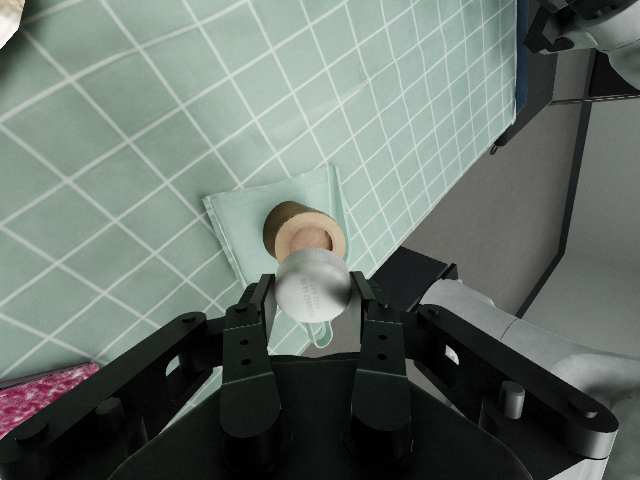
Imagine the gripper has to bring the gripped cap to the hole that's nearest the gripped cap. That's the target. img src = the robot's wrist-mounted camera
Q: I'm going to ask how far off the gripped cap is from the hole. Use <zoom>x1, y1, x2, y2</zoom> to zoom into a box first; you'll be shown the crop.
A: <zoom>210, 170, 420, 380</zoom>
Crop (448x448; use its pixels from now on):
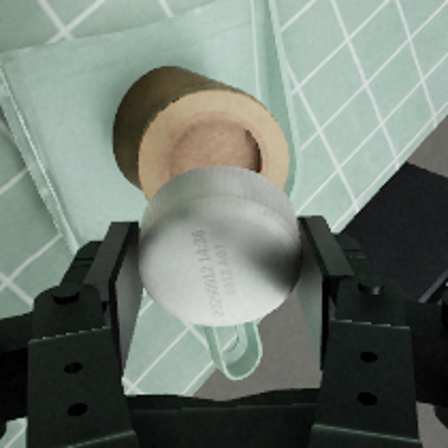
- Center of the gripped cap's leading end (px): (219, 229)
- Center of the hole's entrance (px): (214, 165)
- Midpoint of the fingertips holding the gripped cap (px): (218, 260)
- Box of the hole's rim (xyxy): [165, 117, 261, 210]
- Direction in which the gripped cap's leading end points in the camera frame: [-0.04, -0.52, 0.86]

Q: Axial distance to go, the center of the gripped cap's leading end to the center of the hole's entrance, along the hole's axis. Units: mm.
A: Unclear from this far: probably 89 to 116 mm. A closer look would help.
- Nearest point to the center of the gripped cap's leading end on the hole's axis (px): (242, 276)
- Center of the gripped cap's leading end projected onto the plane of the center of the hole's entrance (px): (199, 134)

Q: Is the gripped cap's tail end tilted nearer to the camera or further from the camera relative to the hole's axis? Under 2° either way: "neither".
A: Further

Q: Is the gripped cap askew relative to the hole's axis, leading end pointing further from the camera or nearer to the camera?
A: Nearer

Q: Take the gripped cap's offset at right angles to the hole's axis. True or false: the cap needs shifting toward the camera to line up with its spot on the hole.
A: False

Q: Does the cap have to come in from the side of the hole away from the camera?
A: No
